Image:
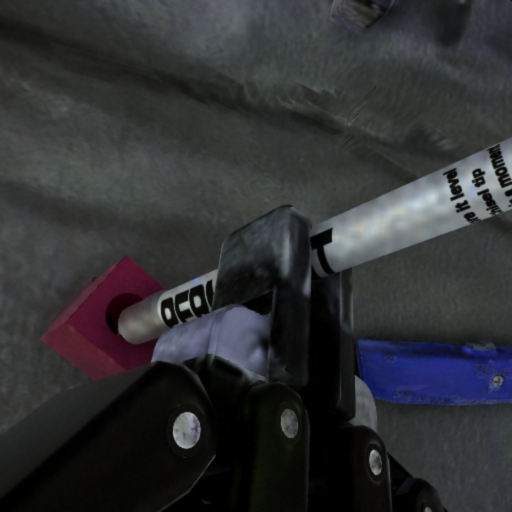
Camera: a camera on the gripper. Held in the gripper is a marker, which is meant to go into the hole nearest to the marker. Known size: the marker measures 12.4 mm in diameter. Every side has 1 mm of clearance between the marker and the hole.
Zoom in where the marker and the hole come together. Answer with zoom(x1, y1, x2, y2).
zoom(70, 210, 250, 390)
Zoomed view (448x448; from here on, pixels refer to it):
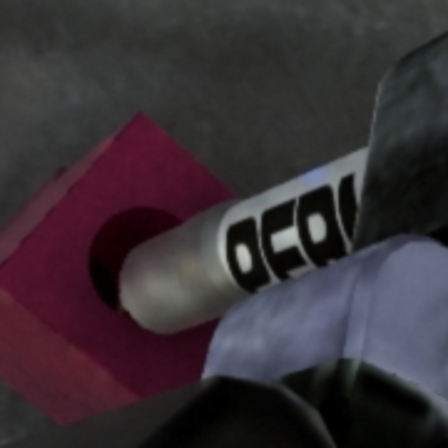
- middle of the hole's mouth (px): [146, 262]
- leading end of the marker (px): [126, 300]
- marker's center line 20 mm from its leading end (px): [225, 261]
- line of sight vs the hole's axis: 20 degrees
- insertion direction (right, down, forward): [-0.54, 0.26, 0.80]
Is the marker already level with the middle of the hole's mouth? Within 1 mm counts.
yes
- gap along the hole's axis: 0.0 mm
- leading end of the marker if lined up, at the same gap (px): [146, 262]
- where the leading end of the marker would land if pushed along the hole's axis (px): [126, 300]
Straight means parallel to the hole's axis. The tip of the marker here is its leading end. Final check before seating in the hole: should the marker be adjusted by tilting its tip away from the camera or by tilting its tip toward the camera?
It should be adjusted by tilting its tip 16° away from the camera.
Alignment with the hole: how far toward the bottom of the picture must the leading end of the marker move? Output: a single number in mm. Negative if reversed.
-3.3
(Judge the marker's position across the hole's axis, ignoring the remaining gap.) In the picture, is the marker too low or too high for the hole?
It's too low in the picture.
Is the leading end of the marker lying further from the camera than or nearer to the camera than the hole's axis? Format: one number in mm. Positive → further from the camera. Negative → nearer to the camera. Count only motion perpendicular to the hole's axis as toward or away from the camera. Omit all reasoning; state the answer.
-4.2
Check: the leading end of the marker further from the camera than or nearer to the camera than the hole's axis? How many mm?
4.2 mm nearer
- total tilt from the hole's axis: 16 degrees
